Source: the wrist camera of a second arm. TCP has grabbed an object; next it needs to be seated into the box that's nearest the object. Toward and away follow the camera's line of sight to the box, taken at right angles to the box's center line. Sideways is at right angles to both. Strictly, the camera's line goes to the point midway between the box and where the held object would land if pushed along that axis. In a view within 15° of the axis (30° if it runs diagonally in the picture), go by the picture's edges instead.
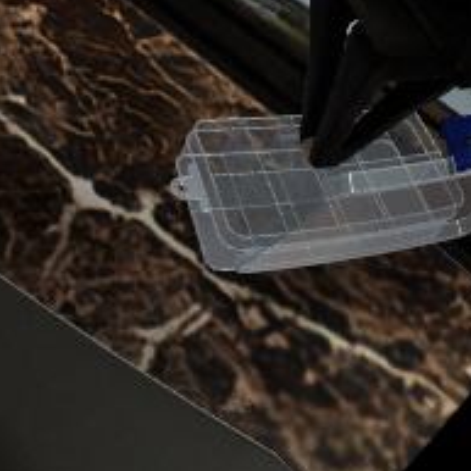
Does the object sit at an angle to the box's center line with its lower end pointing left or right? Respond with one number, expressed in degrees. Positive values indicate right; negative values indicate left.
-1

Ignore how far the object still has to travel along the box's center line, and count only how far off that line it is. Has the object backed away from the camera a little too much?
No

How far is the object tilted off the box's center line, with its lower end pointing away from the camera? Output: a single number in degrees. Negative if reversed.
1

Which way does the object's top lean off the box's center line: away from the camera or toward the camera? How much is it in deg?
Toward, 1 degree

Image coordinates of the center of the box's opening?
(323, 139)

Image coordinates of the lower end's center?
(311, 153)

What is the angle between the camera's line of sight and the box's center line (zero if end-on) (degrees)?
56 degrees

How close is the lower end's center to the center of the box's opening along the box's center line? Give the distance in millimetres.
0.7 mm

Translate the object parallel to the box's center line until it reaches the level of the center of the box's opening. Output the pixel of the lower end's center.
(310, 154)
